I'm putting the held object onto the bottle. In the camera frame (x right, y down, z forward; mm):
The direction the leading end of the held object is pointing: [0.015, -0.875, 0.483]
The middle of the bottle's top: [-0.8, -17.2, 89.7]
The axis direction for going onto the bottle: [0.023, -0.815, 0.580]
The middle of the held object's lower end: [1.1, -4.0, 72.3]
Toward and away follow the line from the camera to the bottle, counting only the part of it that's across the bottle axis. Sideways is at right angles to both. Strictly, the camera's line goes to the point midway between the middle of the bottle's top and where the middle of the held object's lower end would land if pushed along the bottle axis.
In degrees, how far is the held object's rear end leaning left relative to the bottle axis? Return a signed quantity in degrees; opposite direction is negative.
-1
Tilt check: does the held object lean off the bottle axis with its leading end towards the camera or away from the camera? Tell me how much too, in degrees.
7° towards
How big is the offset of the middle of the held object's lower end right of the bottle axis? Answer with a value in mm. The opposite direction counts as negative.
2.2
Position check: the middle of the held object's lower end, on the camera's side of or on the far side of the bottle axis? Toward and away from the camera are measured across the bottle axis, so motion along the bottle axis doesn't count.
Camera's side
